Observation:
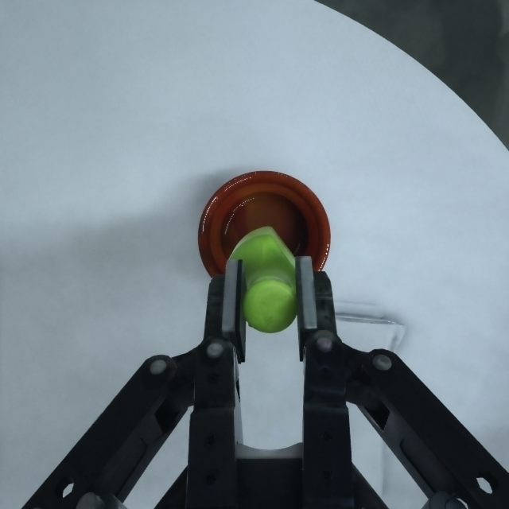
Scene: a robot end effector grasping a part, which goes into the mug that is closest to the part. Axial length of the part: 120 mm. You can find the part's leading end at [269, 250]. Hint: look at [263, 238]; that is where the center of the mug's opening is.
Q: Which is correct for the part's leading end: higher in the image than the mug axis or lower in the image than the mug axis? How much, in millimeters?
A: 8.5 mm lower

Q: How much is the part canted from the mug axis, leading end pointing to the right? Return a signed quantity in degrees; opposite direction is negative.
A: +1

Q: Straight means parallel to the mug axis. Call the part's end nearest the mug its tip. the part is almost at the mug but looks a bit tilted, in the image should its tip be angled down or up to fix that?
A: its tip should be angled down.

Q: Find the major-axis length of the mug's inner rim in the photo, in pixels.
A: 122

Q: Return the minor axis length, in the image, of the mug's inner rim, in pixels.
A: 120

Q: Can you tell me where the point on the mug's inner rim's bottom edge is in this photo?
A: [263, 298]

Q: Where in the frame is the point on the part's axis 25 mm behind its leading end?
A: [269, 258]

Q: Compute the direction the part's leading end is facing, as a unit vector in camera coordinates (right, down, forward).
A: [0.04, -0.18, 0.98]

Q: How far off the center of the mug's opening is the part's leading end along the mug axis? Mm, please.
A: Can't tell exactly when looking along the axis: roughly 0 to 17 mm. A side view would help.

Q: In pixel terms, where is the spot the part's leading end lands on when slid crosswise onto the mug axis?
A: [263, 238]

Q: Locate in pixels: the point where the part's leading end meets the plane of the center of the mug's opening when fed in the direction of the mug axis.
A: [269, 250]
